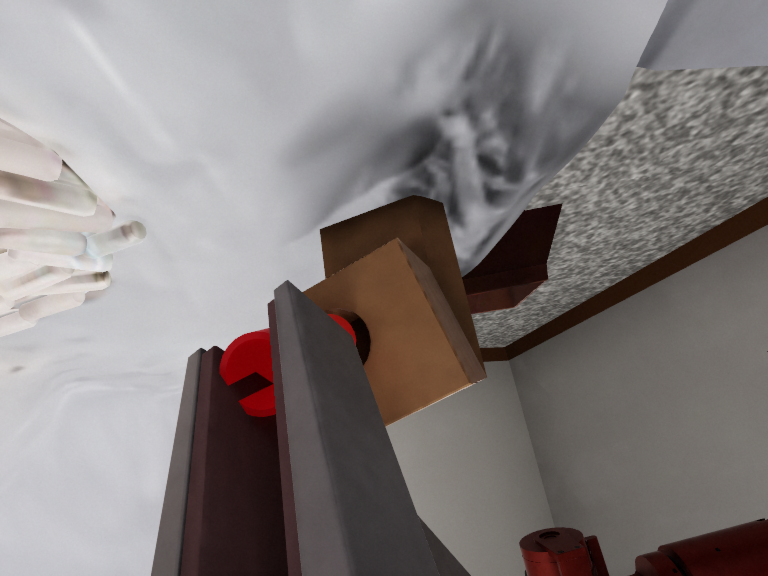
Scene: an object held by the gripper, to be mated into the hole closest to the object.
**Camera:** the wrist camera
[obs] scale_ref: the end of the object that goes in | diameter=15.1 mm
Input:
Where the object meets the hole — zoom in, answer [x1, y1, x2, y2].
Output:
[190, 240, 440, 490]
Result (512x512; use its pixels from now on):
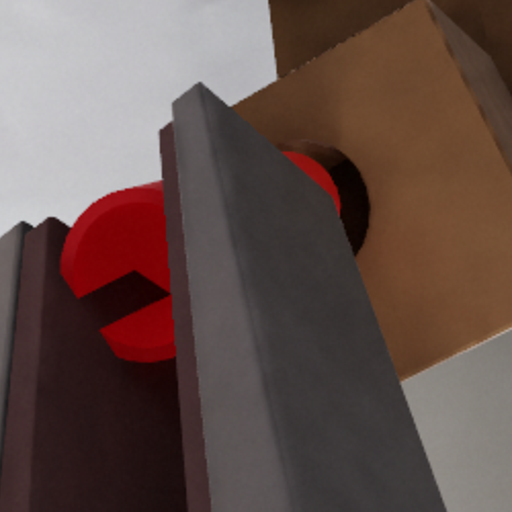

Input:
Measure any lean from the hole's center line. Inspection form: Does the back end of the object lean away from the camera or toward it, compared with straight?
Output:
The back end leans 8° toward the camera.

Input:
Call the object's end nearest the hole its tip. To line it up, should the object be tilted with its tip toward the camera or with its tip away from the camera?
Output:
Tilt it 8° with its tip toward the camera.

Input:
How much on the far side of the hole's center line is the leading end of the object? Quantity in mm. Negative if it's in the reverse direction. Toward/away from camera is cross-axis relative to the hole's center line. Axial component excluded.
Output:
0.7

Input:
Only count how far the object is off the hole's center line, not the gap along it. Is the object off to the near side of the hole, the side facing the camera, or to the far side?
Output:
far

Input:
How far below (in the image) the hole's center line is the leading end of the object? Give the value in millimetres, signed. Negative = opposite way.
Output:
-0.6

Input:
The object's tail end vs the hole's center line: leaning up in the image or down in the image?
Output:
down

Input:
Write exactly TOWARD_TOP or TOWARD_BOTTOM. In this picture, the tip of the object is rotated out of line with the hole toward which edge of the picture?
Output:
TOWARD_TOP
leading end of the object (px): (287, 206)
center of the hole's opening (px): (300, 212)
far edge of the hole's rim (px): (233, 205)
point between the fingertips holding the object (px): (171, 224)
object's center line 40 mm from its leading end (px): (160, 265)
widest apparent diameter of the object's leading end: 113 px
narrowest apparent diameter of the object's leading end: 107 px
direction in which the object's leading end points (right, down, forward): [0.18, -0.02, 0.98]
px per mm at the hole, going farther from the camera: 6.8
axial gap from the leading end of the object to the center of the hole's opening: 3.0 mm
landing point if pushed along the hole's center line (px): (296, 207)
